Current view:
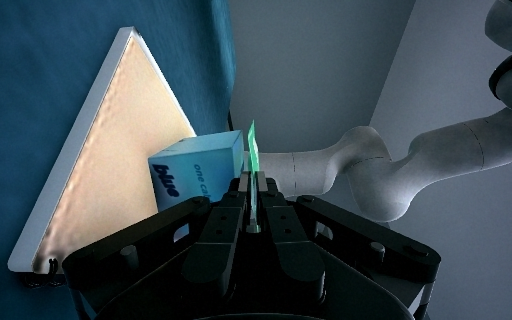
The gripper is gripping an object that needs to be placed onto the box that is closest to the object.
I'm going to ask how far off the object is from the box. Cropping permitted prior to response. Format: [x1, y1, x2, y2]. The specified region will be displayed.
[150, 80, 330, 260]
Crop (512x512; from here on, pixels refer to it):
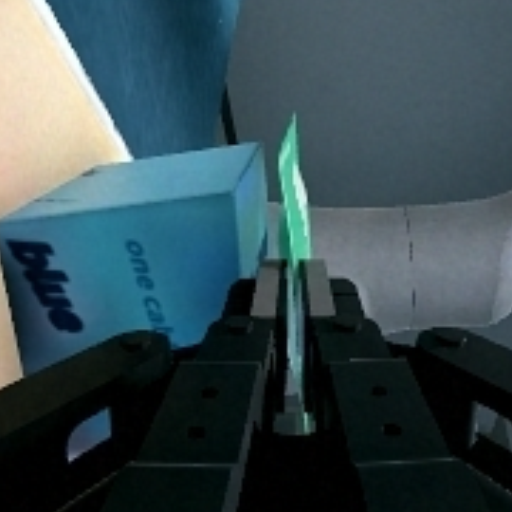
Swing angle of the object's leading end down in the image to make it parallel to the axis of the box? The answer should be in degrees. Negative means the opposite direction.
0
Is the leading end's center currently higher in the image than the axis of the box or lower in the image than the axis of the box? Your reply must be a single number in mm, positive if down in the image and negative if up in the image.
0.5
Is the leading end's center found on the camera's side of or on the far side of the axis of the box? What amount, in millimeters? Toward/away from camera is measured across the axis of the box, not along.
Hard to tell from this view: probably between 11.0 mm to the camera's side and 18.0 mm to the far side. A closer look or another angle would help.
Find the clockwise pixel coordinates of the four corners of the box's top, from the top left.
(263, 140), (279, 325), (258, 440), (232, 185)
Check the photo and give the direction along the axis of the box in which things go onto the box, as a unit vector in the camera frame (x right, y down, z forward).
[-1.00, 0.05, 0.06]
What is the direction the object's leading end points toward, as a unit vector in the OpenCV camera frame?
[-1.00, 0.06, 0.05]
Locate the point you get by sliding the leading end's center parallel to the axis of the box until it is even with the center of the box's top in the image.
(261, 272)
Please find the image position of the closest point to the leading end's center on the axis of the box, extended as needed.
(282, 270)
